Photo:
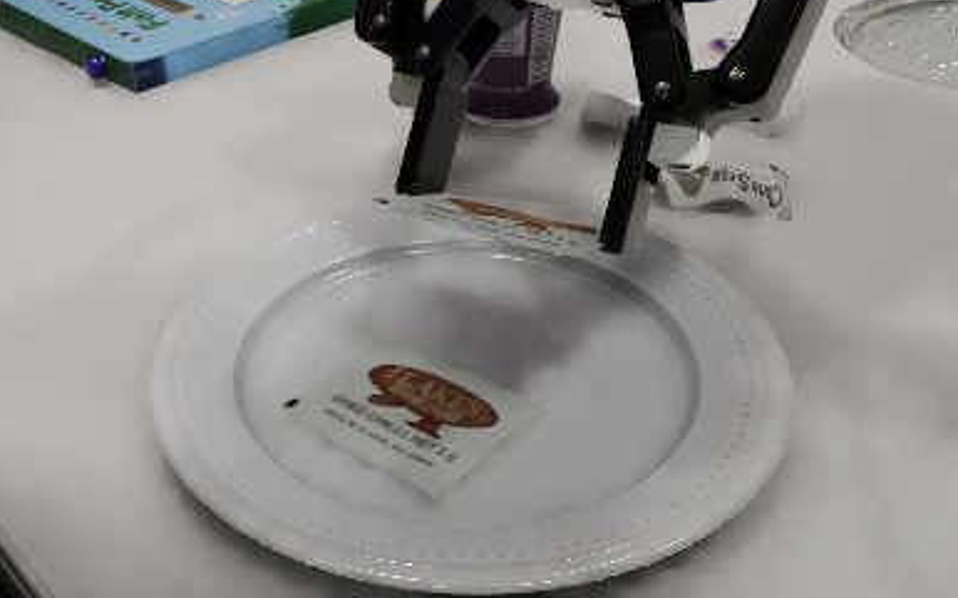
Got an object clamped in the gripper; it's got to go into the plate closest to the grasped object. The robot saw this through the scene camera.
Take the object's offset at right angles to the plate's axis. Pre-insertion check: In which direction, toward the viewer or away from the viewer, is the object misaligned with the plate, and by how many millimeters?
Away from the viewer, 3 mm
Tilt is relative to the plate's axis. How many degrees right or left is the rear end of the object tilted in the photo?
8° right.
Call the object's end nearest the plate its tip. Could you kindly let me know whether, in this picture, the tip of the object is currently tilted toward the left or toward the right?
The tip is tilted toward the left.
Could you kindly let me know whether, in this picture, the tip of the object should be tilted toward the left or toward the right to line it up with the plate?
The tip should be tilted toward the right.
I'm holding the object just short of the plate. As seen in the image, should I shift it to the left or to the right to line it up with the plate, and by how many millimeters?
To the left, 12 mm
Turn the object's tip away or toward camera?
away
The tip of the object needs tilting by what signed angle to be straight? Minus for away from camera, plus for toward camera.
-19°
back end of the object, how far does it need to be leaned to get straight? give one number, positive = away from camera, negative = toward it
-19°
